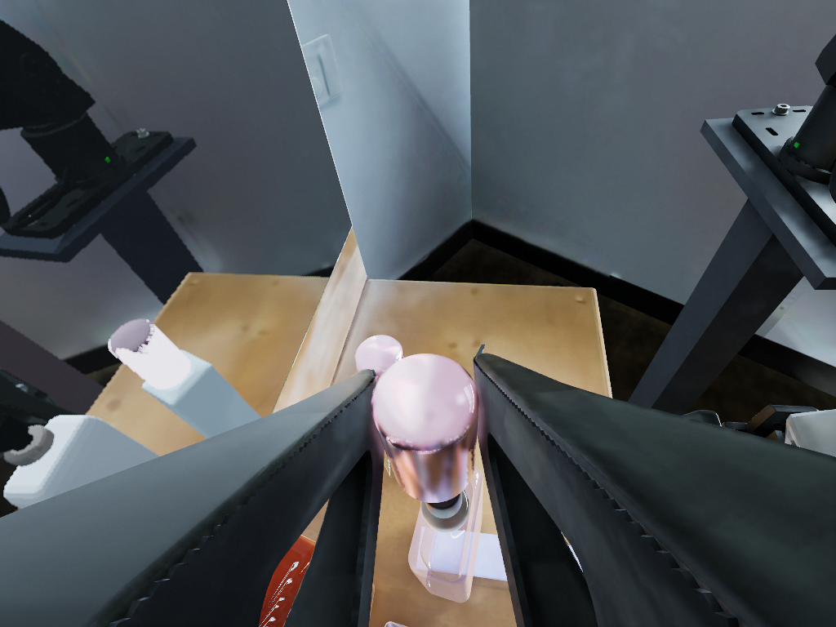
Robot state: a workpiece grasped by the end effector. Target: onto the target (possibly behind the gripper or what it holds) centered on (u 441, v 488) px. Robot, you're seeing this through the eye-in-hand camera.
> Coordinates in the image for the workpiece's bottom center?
[433, 459]
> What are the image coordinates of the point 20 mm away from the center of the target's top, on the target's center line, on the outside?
[436, 463]
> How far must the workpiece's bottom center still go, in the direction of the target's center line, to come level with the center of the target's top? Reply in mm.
31 mm
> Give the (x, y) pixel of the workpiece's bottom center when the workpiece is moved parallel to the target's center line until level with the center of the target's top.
[442, 499]
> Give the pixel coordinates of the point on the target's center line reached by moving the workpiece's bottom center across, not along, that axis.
[432, 446]
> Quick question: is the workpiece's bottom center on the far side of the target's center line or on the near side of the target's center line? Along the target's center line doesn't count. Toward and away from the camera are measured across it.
Near side
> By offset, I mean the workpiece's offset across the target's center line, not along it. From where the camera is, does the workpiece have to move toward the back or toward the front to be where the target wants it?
back
